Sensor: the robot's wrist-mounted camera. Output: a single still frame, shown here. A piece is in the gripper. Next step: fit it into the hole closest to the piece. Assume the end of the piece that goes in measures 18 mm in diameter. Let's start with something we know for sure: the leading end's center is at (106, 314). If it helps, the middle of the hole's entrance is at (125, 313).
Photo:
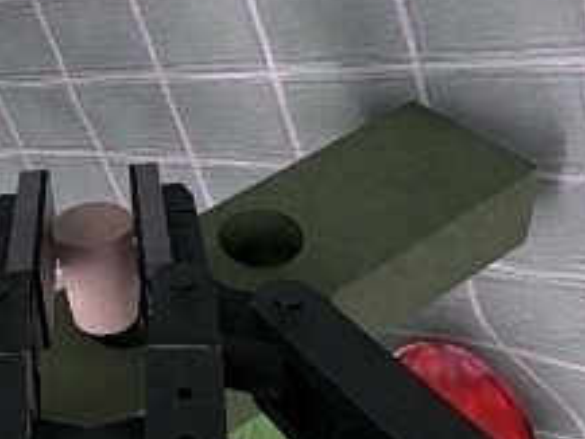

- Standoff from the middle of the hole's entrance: 4 mm
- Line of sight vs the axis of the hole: 42 degrees
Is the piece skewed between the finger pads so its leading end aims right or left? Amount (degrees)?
3 degrees right
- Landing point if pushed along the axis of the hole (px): (108, 325)
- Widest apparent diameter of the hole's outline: 89 px
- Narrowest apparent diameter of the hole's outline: 68 px
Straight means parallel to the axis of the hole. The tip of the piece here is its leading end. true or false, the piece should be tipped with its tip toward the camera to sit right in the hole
false
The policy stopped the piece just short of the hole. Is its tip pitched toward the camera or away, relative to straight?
Its tip is pitched toward the camera.
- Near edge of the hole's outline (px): (131, 348)
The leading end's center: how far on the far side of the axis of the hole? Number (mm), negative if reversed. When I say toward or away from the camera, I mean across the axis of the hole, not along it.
-3
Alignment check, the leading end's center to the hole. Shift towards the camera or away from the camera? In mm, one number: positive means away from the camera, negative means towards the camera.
3
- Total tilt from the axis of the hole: 10 degrees
